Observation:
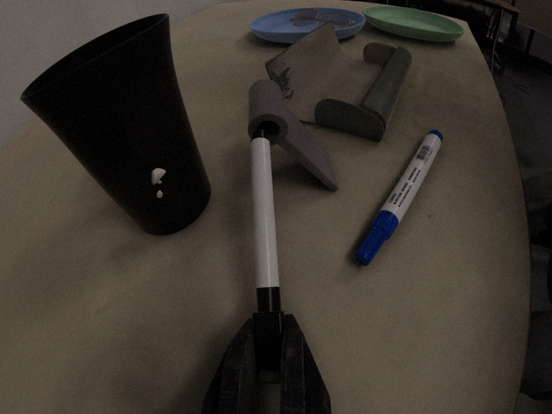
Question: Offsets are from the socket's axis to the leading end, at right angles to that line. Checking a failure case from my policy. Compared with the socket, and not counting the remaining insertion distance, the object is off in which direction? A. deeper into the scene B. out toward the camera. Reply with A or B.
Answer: B
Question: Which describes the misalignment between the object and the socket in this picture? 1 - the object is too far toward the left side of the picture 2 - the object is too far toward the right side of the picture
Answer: 1
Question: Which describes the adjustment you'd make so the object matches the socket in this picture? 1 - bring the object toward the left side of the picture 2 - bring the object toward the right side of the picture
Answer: 2
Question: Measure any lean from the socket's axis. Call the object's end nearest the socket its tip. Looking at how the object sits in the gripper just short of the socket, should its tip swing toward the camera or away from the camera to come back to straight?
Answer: Its tip should swing 21° away from the camera.
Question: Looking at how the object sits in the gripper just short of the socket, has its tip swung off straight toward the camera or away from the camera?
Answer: Its tip has swung 21° toward the camera.
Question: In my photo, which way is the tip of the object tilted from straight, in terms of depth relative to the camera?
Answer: Toward the camera
